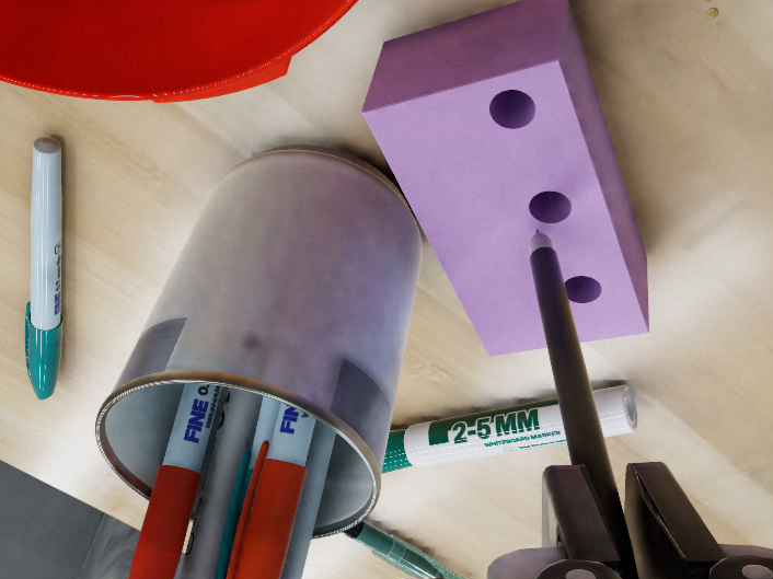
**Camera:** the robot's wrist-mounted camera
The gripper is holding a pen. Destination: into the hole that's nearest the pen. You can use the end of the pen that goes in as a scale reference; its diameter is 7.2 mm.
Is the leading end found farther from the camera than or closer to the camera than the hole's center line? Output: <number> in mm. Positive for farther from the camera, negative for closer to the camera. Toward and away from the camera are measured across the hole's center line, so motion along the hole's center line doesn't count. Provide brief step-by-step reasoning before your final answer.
Leading end at (536, 230), hole at (550, 207)
Gap along the axis ≈ 0.7 mm
Pushed straight in, it lands at (537, 228)
Its miss has a component of 21.5 px farther from the camera
Scale that way ≈ 2.85 px/mm
Offset = 21.5 / 2.85 = 7.5 mm
Answer: 7.5
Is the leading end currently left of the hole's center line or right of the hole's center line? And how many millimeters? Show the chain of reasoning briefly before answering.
Leading end at (536, 230), hole at (550, 207)
Gap along the axis ≈ 0.7 mm
Pushed straight in, it lands at (537, 228)
Its miss has a component of 11.4 px left
Scale that way ≈ 3.8 px/mm
Offset = 11.4 / 3.8 = 3.0 mm
Answer: Left, 3.0 mm
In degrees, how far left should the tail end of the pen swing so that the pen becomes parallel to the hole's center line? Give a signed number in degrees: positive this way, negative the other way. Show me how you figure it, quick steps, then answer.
Leading end at (536, 230)
50 mm back along its center line: (562, 340)
If it were straight, that would be at (524, 374)
The difference has a component of 35.0 px right
At about 4.45 px/mm, that's 35.0 / 4.45 = 7.9 mm
Its tail end leans asin(7.9 / 50) = 9° that way, so its leading end points left
Answer: 9
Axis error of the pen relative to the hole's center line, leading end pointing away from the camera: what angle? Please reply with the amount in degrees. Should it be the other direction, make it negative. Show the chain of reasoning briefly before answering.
Leading end at (536, 230)
50 mm back along its center line: (562, 340)
If it were straight, that would be at (524, 374)
The difference has a component of 31.1 px closer to the camera
At about 2.83 px/mm, that's 31.1 / 2.83 = 11.0 mm
Its tail end leans asin(11.0 / 50) = 13° that way, so its leading end points farther from the camera
Answer: 13
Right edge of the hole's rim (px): (571, 208)
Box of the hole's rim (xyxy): [529, 191, 571, 223]
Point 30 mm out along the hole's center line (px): (544, 289)
